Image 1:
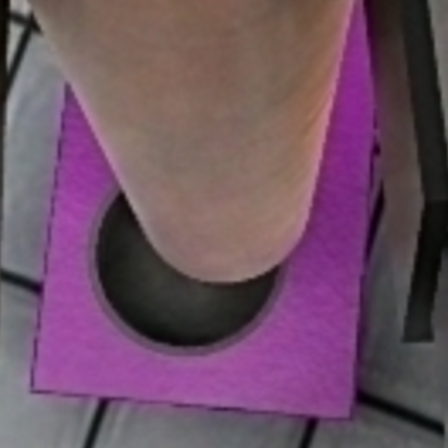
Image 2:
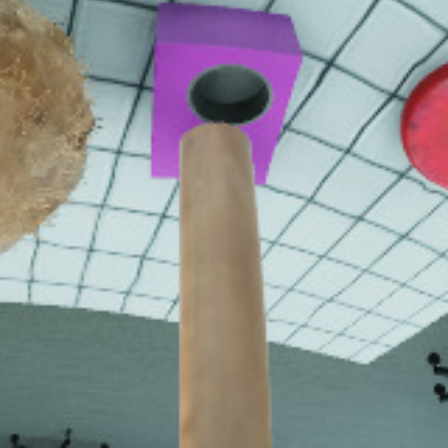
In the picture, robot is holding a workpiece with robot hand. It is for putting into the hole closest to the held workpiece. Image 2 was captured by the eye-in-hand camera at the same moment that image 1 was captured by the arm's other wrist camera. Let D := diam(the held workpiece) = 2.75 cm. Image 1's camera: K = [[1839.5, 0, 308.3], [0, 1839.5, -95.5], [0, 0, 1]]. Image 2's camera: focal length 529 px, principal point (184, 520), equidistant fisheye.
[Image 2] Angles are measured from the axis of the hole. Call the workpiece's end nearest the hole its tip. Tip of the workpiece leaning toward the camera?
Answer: Yes
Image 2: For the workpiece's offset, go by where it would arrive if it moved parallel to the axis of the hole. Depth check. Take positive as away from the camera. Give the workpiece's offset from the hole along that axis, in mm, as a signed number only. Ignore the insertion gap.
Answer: +7.3
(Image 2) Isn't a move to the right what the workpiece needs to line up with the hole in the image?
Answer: Yes
